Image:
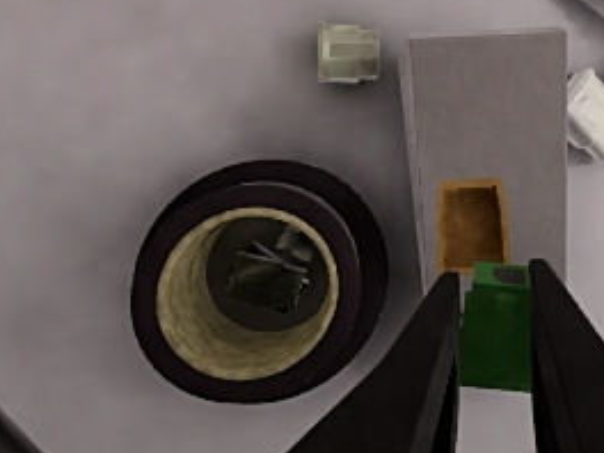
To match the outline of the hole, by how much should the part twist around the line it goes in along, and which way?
Anticlockwise, 9°.
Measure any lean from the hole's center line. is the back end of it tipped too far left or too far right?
left
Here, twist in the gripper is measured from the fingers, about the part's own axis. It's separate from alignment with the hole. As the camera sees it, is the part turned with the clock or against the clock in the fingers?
with
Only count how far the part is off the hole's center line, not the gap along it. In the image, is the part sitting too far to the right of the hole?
Yes
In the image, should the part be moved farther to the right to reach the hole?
No
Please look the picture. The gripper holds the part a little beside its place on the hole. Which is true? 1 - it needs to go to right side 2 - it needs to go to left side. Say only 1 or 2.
2
